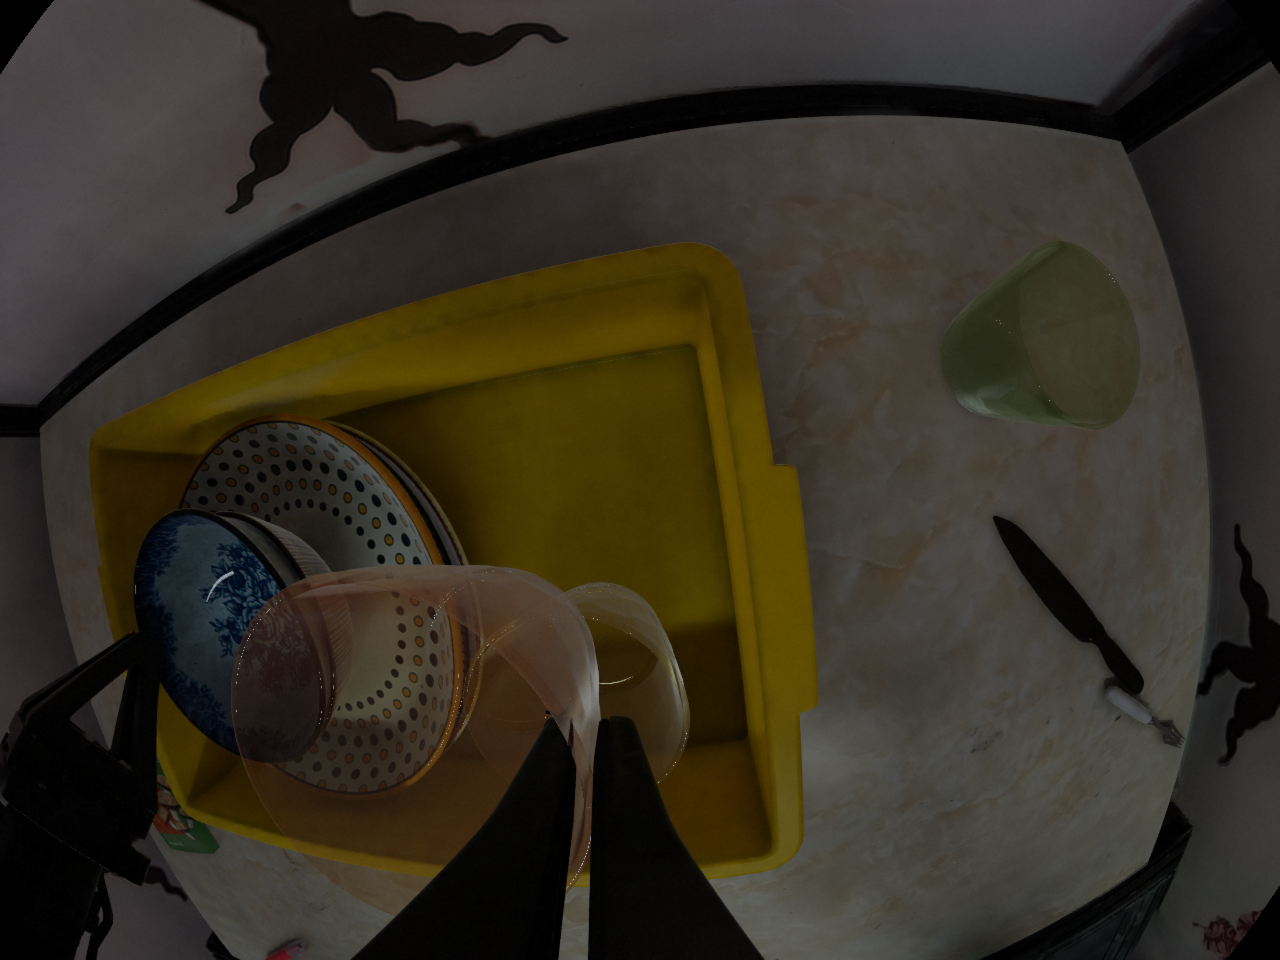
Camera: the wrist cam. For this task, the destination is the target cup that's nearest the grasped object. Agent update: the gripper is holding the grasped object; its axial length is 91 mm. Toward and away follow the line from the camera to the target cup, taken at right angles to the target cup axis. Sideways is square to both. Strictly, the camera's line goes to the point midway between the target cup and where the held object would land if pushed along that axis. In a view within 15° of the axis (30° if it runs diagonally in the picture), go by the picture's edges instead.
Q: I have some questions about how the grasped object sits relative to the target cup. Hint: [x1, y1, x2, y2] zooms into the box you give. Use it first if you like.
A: [360, 310, 860, 810]
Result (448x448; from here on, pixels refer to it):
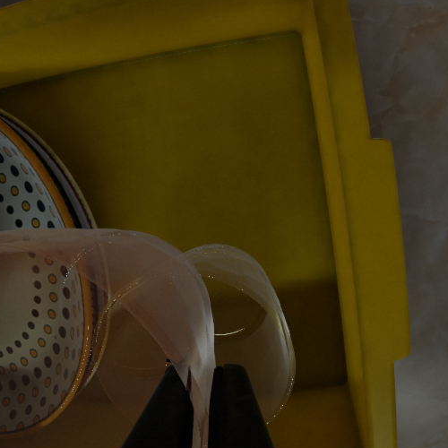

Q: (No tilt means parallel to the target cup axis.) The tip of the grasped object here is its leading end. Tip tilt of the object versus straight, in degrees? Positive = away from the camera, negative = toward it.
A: +3.5°

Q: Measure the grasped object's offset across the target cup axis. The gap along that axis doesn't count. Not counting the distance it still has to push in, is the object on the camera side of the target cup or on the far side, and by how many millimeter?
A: On the camera side, 12.0 mm.

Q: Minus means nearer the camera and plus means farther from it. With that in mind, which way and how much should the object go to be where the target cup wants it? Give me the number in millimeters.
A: +12.0 mm
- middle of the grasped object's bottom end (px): (132, 308)
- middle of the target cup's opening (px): (190, 367)
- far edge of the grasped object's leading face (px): (101, 366)
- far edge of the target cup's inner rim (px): (149, 430)
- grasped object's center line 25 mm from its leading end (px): (112, 329)
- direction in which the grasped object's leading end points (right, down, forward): [0.04, 0.02, 1.00]
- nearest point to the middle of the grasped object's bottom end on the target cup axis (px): (189, 370)
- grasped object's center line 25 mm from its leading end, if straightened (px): (111, 333)
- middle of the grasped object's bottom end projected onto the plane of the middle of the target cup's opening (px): (134, 305)
